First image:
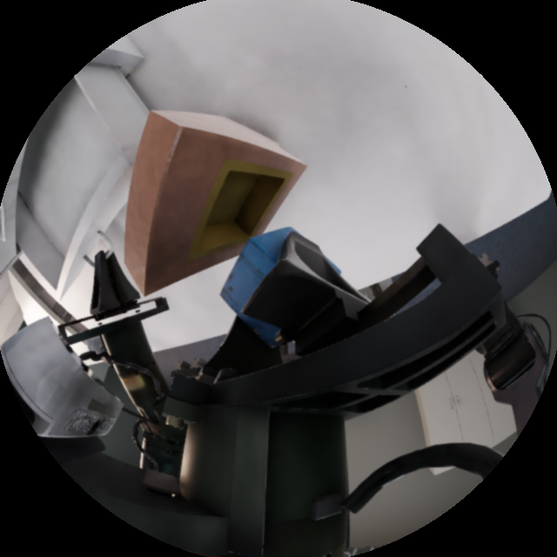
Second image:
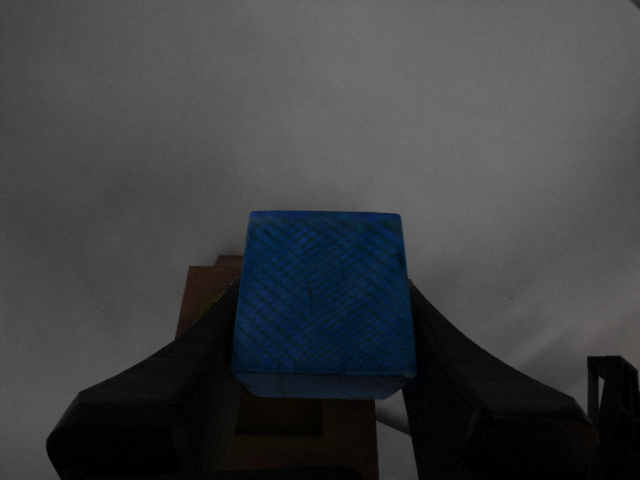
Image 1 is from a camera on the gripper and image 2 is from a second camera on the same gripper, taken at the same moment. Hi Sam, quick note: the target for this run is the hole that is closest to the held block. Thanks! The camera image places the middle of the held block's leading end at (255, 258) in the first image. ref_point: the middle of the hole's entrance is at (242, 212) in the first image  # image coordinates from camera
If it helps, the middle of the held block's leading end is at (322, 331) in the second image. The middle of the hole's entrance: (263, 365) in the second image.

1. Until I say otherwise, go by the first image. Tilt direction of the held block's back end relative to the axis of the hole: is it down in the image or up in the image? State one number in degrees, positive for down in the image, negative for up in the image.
-1
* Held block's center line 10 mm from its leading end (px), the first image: (266, 268)
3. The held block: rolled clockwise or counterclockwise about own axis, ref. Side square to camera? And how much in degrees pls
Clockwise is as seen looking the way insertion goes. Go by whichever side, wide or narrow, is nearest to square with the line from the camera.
Counterclockwise, 35°
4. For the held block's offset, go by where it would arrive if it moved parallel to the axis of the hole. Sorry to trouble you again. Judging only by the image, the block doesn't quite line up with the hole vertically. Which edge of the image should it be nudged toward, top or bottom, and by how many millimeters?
Top, 15.5 mm
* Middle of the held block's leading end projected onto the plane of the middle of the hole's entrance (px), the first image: (236, 239)
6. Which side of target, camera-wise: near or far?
Far.
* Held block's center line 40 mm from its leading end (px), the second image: (323, 295)
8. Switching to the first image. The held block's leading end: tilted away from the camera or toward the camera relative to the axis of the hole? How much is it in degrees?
0°
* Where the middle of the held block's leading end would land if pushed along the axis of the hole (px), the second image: (320, 343)
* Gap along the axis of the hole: 20.1 mm
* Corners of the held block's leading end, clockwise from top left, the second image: (266, 272), (379, 275), (387, 400), (254, 397)
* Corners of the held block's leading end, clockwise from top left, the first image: (248, 237), (290, 225), (259, 271), (218, 295)
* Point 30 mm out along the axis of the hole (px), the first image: (277, 244)
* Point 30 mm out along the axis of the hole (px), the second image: (255, 349)
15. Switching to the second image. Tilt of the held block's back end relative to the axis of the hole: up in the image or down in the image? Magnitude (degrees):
0°
